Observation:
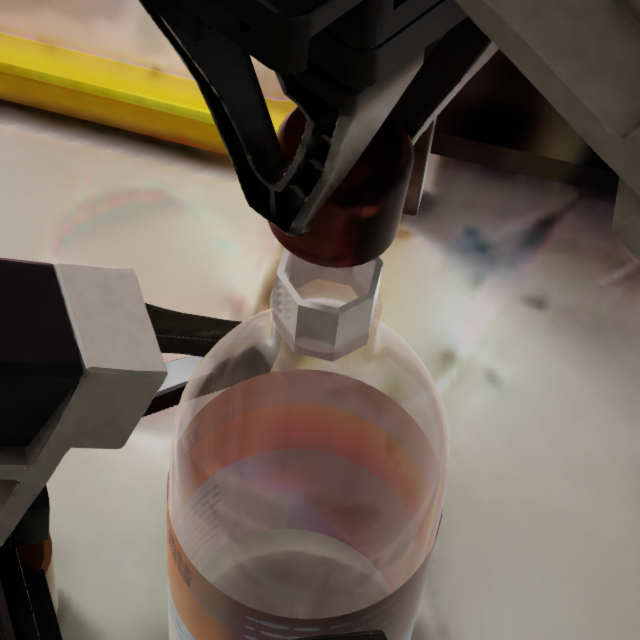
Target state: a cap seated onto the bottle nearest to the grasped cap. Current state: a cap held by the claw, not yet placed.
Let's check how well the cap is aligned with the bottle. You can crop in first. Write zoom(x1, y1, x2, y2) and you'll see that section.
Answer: zoom(190, 90, 450, 350)
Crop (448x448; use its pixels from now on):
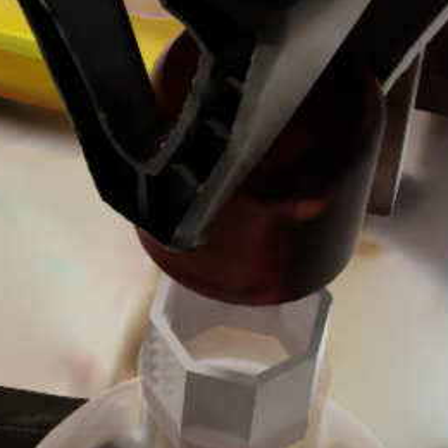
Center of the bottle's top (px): (241, 307)
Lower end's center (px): (246, 212)
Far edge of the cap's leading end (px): (255, 121)
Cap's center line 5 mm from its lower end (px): (251, 186)
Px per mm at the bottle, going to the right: 8.2
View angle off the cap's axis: 38°
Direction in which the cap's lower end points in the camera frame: [-0.12, 0.56, 0.82]
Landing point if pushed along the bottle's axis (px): (238, 277)
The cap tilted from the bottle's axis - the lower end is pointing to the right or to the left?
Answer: Left
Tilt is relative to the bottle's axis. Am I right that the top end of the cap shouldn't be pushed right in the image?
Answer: Yes
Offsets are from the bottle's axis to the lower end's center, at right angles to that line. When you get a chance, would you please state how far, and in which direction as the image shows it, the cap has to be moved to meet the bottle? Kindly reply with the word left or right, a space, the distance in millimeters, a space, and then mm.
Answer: right 0.8 mm
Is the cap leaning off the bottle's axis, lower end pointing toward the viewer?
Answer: Yes
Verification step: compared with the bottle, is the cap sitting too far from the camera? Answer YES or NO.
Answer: YES
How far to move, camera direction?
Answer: 4.2 mm toward the camera.
